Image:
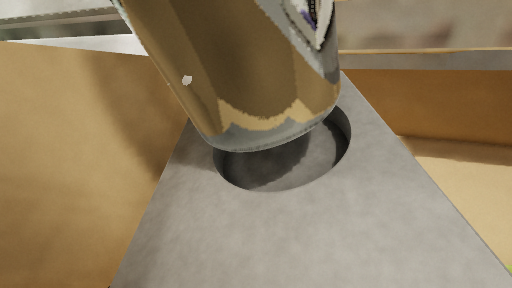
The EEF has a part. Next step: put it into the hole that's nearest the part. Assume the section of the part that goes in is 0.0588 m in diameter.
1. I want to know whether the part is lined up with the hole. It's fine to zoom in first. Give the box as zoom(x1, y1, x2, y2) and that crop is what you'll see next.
zoom(150, 0, 430, 280)
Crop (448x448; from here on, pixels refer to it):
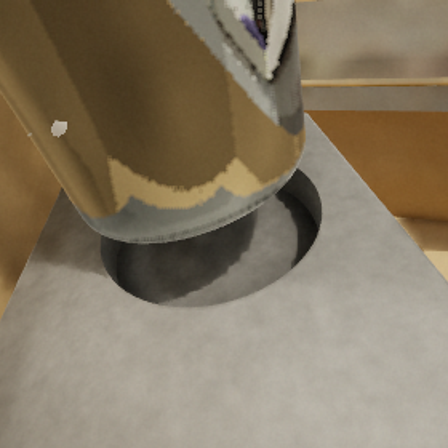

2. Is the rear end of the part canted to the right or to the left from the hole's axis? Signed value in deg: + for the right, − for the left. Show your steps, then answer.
Leading end at (191, 186)
30 mm back along its center line: (150, 69)
If it were straight, that would be at (157, 71)
The difference has a component of 6.2 px to the left
At about 4.69 px/mm, that's 6.2 / 4.69 = 1.3 mm
Its rear end leans asin(1.3 / 30) = 2° that way, so its leading end points to the right
So: -2

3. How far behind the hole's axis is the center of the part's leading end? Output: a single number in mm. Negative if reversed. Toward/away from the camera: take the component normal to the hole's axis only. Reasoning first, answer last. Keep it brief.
Leading end at (191, 186), hole at (200, 211)
Gap along the axis ≈ 6.3 mm
Pushed straight in, it lands at (196, 203)
Its miss has a component of 8.6 px away from the viewer
Scale that way ≈ 2.21 px/mm
Offset = 8.6 / 2.21 = 3.9 mm
So: +3.9

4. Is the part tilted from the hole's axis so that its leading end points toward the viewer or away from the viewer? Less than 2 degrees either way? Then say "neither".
Toward

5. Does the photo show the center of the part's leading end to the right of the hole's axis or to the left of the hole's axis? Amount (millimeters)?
Left, 0.5 mm
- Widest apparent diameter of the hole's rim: 226 px
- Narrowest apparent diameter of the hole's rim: 148 px
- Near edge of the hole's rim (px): (227, 302)
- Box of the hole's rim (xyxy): [100, 151, 322, 306]
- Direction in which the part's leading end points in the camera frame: [0.34, 0.78, 0.52]
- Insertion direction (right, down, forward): [0.29, 0.70, 0.66]
